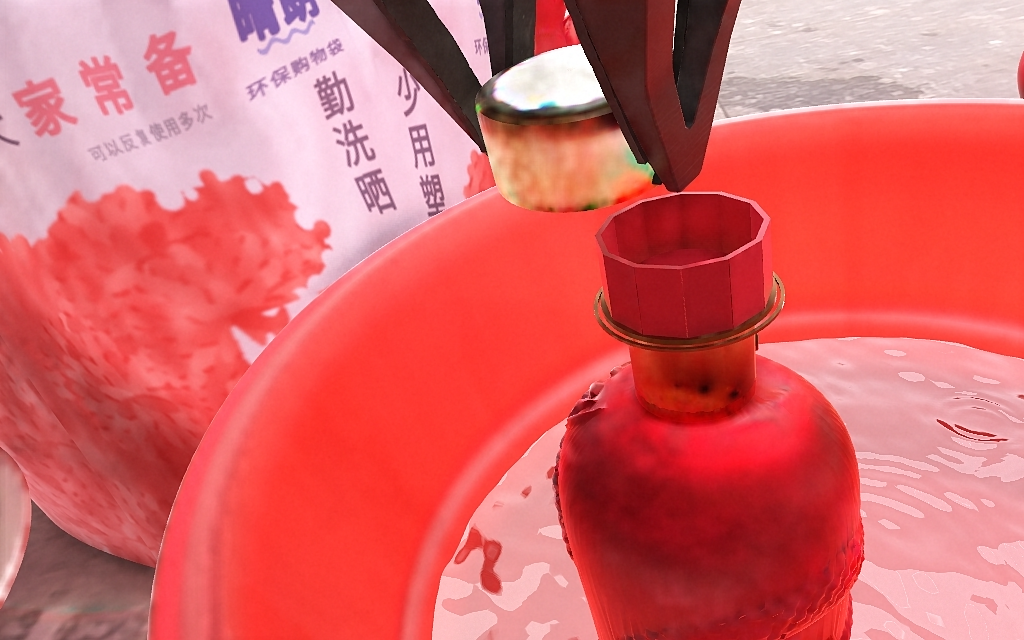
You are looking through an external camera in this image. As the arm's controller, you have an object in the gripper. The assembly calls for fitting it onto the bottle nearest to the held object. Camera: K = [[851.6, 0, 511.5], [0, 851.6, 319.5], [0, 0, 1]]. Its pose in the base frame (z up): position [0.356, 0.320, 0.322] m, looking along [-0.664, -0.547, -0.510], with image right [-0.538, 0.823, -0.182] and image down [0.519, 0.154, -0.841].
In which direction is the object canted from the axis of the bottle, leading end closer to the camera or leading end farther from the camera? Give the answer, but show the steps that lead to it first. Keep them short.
Leading end at [587, 166]
20 mm back along its center line: [574, 88]
If it were straight, that would be at [575, 85]
The difference has a component of 2.0 px closer to the camera
At about 1.28 px/mm, that's 2.0 / 1.28 = 1.6 mm
Its upper end leans asin(1.6 / 20) = 5° that way, so its leading end points farther from the camera
Answer: Farther
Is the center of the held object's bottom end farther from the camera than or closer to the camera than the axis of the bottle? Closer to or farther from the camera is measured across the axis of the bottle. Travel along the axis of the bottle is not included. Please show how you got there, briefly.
Leading end at [587, 166], bottle at [680, 227]
Gap along the axis ≈ 12.5 mm
Pushed straight on, it lands at [594, 212]
Its miss has a component of 25.8 px farther from the camera
Scale that way ≈ 1.78 px/mm
Offset = 25.8 / 1.78 = 14.5 mm
Answer: Farther
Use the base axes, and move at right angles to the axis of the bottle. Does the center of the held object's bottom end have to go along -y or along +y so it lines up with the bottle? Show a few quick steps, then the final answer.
Move right ≈ 20.1 mm, along [-0.48, 0.87, 0.00]
Move farther from the camera ≈ -14.5 mm, along [-0.87, -0.48, 0.00]
y: 20.1 × 0.87 + -14.5 × -0.48 = 24.4 mm
Answer: +y
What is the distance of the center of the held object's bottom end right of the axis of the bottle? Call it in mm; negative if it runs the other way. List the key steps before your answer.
Leading end at [587, 166], bottle at [680, 227]
Gap along the axis ≈ 12.5 mm
Pushed straight on, it lands at [594, 212]
Its miss has a component of 83.8 px left
Scale that way ≈ 4.17 px/mm
Offset = 83.8 / 4.17 = 20.1 mm
Answer: -20.1
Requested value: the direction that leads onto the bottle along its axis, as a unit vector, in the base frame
[0.00, 0.00, -1.00]
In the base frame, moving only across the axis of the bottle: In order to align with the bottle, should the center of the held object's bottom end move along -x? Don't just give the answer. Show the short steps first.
Move right ≈ 20.1 mm, along [-0.48, 0.87, 0.00]
Move farther from the camera ≈ -14.5 mm, along [-0.87, -0.48, 0.00]
x: 20.1 × -0.48 + -14.5 × -0.87 = 3.0 mm
Answer: No
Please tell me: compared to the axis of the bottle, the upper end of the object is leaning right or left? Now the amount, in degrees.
Left, 1 degree
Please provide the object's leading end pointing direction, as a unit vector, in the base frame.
[-0.08, -0.02, -1.00]
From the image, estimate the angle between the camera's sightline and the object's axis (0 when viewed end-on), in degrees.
64 degrees
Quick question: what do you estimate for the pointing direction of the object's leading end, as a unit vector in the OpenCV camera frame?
[0.21, 0.79, 0.57]
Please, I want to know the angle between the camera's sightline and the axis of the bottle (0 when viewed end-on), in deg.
64 degrees
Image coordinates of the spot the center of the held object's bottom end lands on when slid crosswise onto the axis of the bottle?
[676, 177]
